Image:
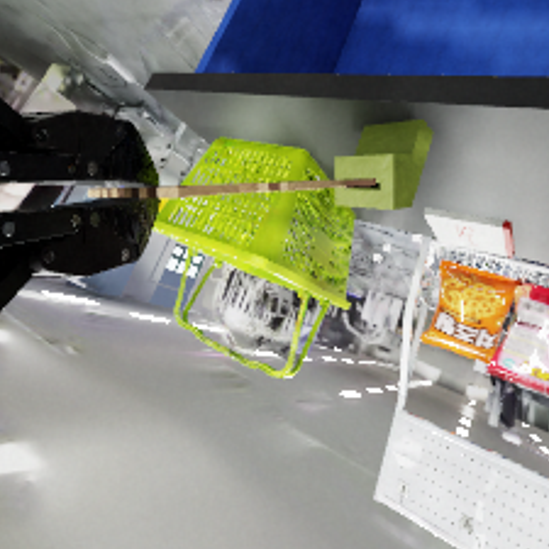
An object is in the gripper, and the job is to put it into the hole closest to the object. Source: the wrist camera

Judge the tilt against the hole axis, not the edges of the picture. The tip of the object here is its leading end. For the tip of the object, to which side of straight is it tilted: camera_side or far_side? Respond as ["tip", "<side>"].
["tip", "far_side"]
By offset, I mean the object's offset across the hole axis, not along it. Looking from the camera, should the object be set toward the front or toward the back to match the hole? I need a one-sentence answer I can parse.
It should be set toward the back.
